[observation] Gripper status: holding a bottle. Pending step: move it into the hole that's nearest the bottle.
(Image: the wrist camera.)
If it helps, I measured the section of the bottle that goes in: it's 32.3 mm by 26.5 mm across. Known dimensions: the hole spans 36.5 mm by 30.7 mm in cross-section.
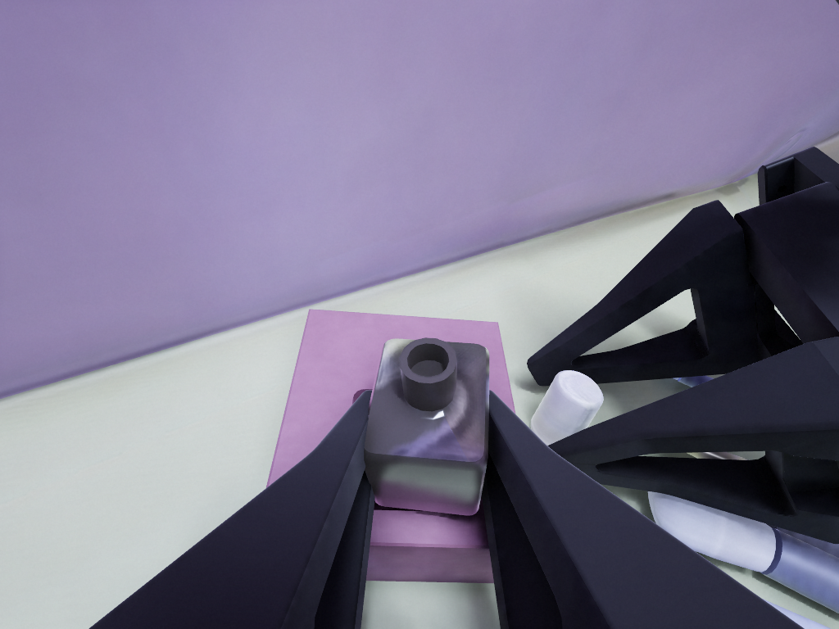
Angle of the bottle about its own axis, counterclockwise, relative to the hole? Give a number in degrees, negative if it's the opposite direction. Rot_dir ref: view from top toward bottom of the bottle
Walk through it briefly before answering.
Across its bottom, its midline runs from (383, 447) to (480, 457)
Matched to the hole, that would run from (383, 453) to (480, 452)
So it's rolled about 7° clockwise
Answer: -7
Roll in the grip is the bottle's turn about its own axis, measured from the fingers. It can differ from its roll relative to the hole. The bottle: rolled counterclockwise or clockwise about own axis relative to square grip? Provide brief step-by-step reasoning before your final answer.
Across its bottom, its midline runs from (383, 447) to (480, 457)
Square in the fingers, that would run from (383, 452) to (480, 452)
So it's rolled about 7° clockwise
Answer: Clockwise
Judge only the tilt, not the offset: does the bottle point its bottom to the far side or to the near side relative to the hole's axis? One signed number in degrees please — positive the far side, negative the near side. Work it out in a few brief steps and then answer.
Bottom at (431, 452)
30 mm back along its center line: (433, 390)
If it were straight, that would be at (448, 385)
The difference has a component of 7.5 px to the near side
At about 3.64 px/mm, that's 7.5 / 3.64 = 2.1 mm
Its top leans asin(2.1 / 30) = 4° that way, so its bottom points to the far side
Answer: 4
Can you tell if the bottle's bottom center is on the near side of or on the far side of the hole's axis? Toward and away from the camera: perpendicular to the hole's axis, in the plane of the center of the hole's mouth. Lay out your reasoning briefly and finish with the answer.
Bottom at (431, 452), hole at (403, 444)
Gap along the axis ≈ 3.1 mm
Pushed straight in, it lands at (430, 458)
Its miss has a component of 7.4 px to the near side
Scale that way ≈ 3.3 px/mm
Offset = 7.4 / 3.3 = 2.2 mm
Answer: Near side
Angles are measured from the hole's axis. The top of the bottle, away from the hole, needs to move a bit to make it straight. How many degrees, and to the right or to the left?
6° to the right
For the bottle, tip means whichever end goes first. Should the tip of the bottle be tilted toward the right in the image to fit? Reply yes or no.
no
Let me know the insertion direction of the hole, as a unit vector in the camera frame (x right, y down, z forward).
[-0.11, 0.71, 0.69]
